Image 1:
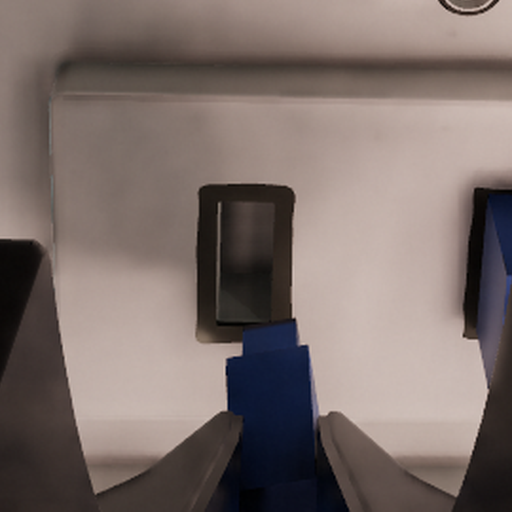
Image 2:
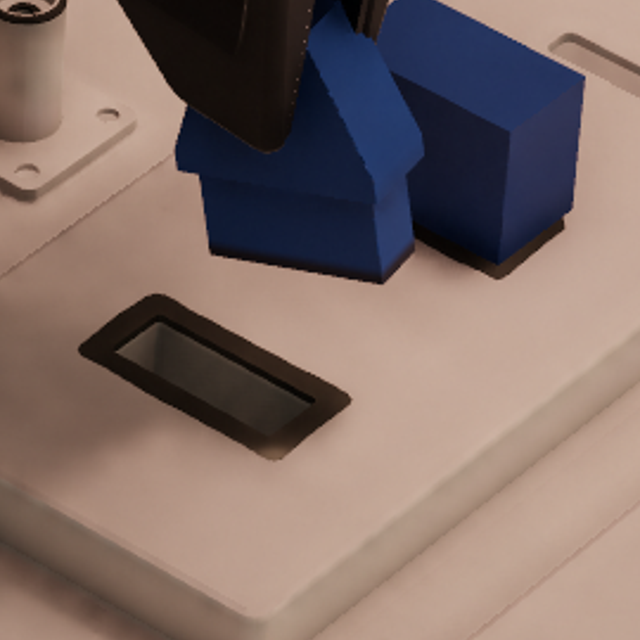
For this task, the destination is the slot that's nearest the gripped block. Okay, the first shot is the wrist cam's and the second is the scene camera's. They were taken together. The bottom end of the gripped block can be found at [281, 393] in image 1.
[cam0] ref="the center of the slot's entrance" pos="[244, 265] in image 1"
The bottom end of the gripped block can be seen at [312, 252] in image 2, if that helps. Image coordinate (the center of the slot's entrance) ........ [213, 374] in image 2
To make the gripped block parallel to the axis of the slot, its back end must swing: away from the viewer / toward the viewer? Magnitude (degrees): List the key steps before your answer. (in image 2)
If it were straight, the gripped block would be seen about 52° from end-on
It's seen about 60° from end-on
Its back end leans 60 - 52 = 8° away from the viewer, so its leading end points toward the viewer
=> 8° toward
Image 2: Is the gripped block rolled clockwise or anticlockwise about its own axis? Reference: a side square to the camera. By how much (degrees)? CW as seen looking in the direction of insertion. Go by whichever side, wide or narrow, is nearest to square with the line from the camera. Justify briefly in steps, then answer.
Across its leading end, its midline runs from [225, 237] to [399, 267]
Square to the camera, that would run from [213, 266] to [410, 239]
So it's rolled about 32° clockwise
=> 32° clockwise
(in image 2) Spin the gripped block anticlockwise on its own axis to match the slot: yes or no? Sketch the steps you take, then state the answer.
Across its leading end, its midline runs from [225, 237] to [399, 267]
Matched to the slot, that would run from [235, 229] to [389, 276]
So it's rolled about 10° anticlockwise
=> no
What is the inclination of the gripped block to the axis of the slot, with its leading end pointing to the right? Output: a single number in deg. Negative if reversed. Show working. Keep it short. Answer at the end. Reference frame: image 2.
Leading end at [312, 252]
10 mm back along its center line: [299, 159]
If it were straight, that would be at [318, 167]
The difference has a component of 19.2 px to the left
At about 10.85 px/mm, that's 19.2 / 10.85 = 1.8 mm
Its back end leans asin(1.8 / 10) = 10° that way, so its leading end points to the right
=> 10
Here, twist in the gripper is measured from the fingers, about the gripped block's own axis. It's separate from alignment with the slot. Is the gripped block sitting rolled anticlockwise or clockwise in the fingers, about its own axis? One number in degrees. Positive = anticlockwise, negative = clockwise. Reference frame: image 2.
11
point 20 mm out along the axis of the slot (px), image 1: [239, 375]
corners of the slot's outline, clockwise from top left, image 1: [216, 200], [275, 201], [271, 327], [215, 326]
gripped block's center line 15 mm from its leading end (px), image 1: [280, 465]
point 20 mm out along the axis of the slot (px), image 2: [223, 207]
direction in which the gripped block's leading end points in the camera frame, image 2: [0.14, 0.86, 0.50]
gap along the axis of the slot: 15.3 mm
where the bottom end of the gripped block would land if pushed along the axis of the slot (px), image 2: [303, 380]
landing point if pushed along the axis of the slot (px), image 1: [282, 308]
